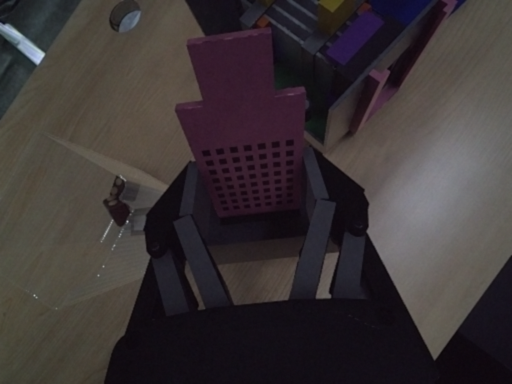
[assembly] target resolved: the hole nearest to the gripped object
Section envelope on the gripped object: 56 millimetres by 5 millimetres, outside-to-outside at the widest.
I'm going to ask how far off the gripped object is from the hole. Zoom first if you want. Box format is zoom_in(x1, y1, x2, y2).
zoom_in(90, 0, 400, 310)
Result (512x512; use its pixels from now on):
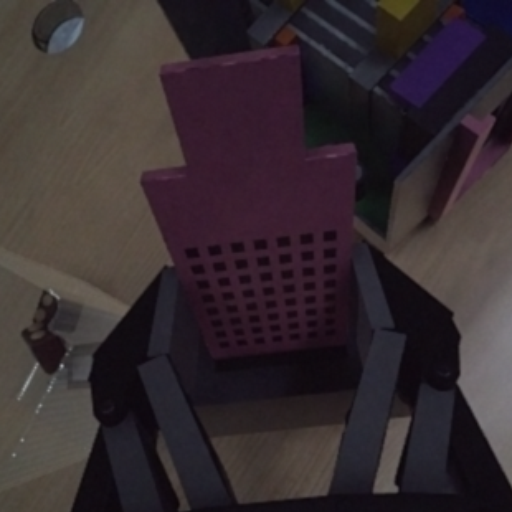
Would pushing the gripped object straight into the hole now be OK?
No. Tilt the gripped object's rear end 2.5 degrees closer to the camera, pivoting on its leading end. Then guide it straight in.
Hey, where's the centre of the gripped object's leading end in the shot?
(279, 349)
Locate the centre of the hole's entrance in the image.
(280, 358)
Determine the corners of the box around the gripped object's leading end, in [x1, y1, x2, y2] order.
[215, 337, 345, 360]
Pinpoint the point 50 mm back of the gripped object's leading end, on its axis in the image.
(264, 262)
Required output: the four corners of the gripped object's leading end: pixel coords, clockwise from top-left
(215, 352), (343, 337), (345, 345), (215, 360)
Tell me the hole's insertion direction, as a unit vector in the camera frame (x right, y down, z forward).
[0.10, 0.59, 0.80]
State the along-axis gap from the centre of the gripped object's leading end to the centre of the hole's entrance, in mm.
8 mm
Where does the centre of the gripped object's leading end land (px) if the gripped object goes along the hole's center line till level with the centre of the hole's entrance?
(281, 359)
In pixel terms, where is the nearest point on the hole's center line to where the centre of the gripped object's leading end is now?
(279, 348)
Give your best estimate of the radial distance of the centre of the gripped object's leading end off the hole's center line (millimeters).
0 mm
